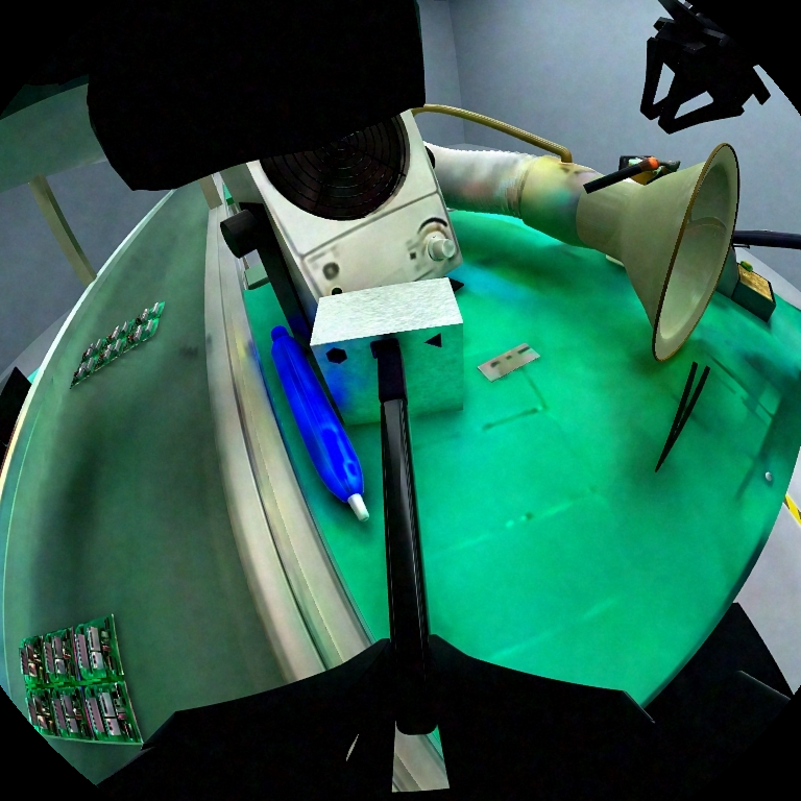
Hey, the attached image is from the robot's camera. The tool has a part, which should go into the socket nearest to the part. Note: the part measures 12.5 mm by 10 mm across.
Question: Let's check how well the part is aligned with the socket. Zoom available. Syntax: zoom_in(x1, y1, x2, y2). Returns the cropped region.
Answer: zoom_in(340, 340, 450, 450)
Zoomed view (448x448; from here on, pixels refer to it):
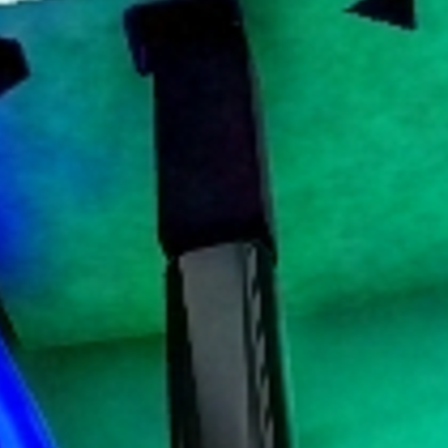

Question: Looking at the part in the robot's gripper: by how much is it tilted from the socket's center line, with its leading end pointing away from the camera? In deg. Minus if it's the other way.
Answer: +3.2

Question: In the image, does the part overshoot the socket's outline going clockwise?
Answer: No.

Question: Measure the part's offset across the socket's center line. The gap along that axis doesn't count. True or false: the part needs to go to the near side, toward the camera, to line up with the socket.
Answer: True

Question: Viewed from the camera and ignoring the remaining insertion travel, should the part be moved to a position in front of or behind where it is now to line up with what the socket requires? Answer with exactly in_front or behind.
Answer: in_front

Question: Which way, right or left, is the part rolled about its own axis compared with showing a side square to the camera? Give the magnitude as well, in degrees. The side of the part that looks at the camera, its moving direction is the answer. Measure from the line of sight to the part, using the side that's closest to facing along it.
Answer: 11.9 deg left
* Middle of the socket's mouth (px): (185, 33)
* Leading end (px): (204, 49)
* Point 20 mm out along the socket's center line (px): (190, 142)
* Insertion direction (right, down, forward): [-0.06, -0.77, 0.63]
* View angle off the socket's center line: 41.7 deg
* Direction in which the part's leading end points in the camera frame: [-0.06, -0.73, 0.68]
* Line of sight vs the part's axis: 39.1 deg

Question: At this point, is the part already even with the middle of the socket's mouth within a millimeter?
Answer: Yes
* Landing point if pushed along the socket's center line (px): (204, 44)
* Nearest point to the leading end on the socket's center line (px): (185, 38)
